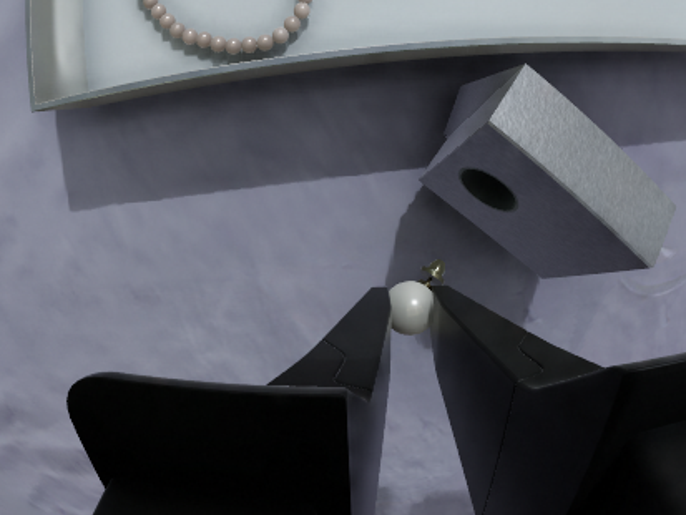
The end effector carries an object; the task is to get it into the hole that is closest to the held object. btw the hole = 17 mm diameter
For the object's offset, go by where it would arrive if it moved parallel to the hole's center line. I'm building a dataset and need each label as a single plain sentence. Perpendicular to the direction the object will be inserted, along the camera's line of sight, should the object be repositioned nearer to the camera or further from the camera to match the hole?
It should be repositioned further from the camera.

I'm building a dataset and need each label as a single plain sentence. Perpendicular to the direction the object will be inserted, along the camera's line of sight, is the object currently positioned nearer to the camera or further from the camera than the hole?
It is positioned nearer to the camera.
